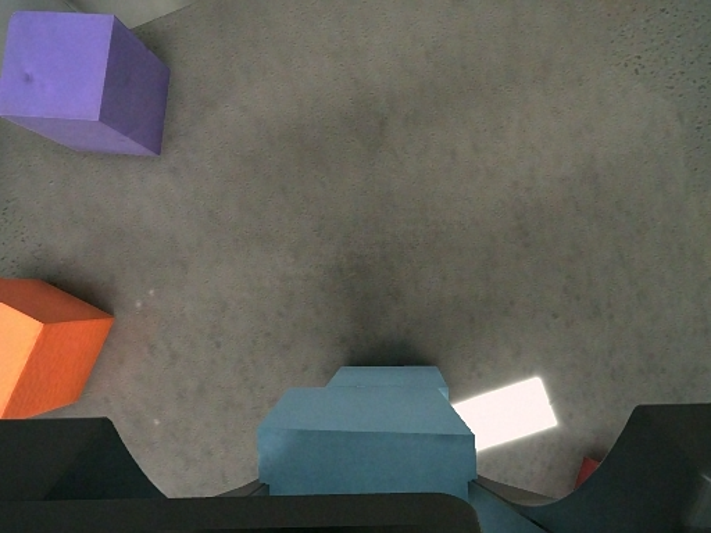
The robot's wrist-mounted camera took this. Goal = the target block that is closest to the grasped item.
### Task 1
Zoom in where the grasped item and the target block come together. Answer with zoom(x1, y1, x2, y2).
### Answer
zoom(190, 263, 460, 533)
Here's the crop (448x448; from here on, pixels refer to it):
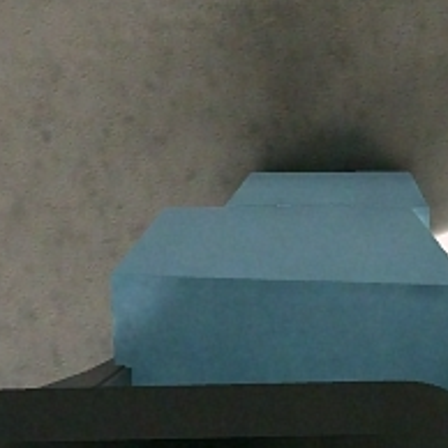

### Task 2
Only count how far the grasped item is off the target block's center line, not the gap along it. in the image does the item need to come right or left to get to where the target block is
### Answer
right

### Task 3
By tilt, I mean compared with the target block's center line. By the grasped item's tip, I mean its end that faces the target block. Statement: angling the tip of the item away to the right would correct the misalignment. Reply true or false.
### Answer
true

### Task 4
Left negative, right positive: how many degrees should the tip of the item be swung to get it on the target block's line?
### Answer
5°
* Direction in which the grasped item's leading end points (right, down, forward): [0.01, 0.09, 1.00]
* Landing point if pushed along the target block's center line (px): (298,285)
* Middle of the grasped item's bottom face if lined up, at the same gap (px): (326,366)
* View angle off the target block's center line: 20°
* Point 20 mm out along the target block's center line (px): (327,345)
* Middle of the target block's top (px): (329,317)

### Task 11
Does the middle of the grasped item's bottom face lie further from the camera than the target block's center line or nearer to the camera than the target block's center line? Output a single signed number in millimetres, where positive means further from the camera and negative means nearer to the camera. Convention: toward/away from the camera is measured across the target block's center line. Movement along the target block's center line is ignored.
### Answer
-7.6

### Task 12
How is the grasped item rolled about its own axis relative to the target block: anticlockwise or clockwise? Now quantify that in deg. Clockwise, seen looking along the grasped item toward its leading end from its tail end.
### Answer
0°
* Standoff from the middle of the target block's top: 32.2 mm
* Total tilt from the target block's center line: 5°
